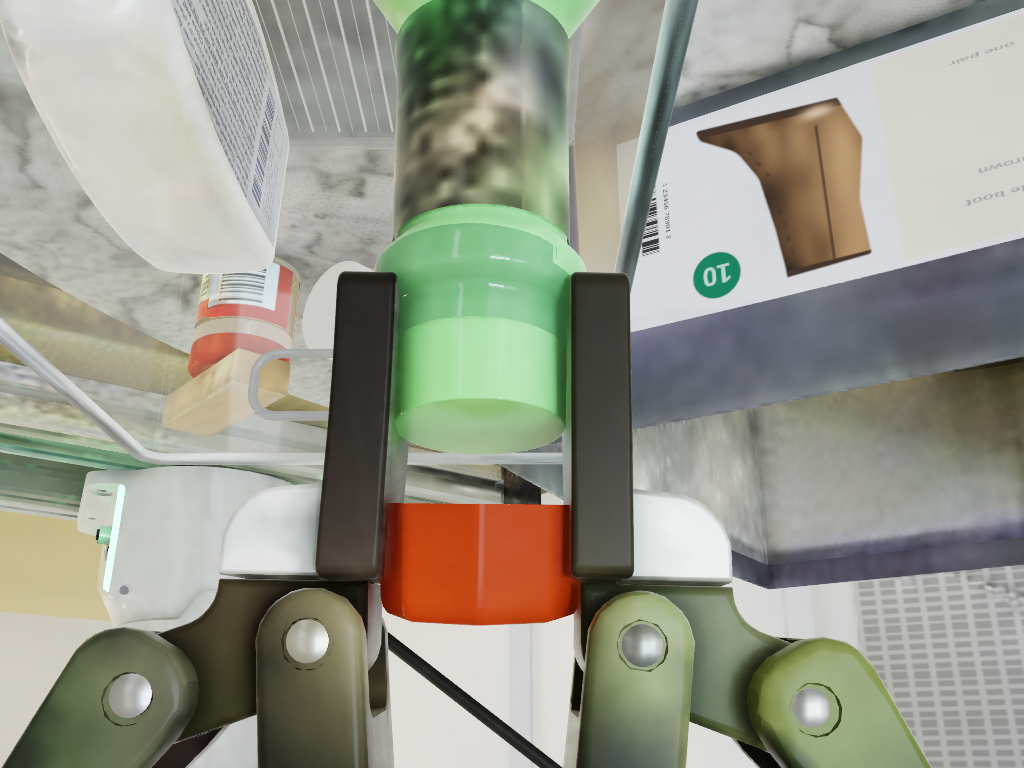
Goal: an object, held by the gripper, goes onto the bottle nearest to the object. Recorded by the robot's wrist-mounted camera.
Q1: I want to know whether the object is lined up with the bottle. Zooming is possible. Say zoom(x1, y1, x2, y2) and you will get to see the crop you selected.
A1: zoom(310, 370, 630, 690)
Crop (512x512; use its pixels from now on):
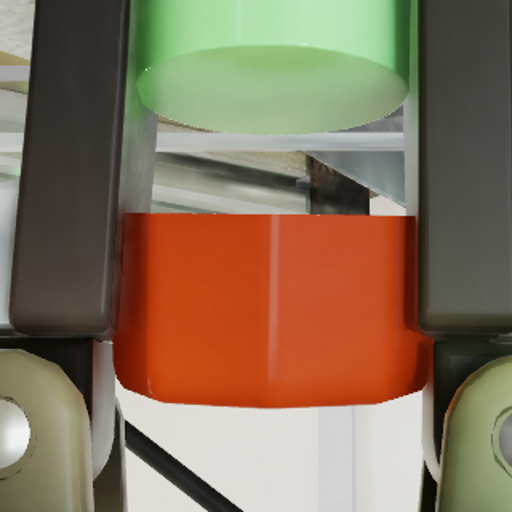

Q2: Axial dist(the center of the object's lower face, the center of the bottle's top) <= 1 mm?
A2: No

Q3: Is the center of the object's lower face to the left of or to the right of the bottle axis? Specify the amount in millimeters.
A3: 0.4 mm right
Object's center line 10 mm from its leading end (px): (272, 345)
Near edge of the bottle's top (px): (271, 44)
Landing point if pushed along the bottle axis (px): (276, 95)
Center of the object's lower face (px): (274, 213)
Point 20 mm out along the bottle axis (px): (267, 348)

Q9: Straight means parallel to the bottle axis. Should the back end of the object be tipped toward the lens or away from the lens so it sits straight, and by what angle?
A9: Toward the lens, 15°

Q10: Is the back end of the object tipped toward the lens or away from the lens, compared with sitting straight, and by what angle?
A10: Away from the lens, 15°
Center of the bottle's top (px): (271, 94)
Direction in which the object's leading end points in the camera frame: [0.01, -0.99, 0.12]
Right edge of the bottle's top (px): (410, 96)
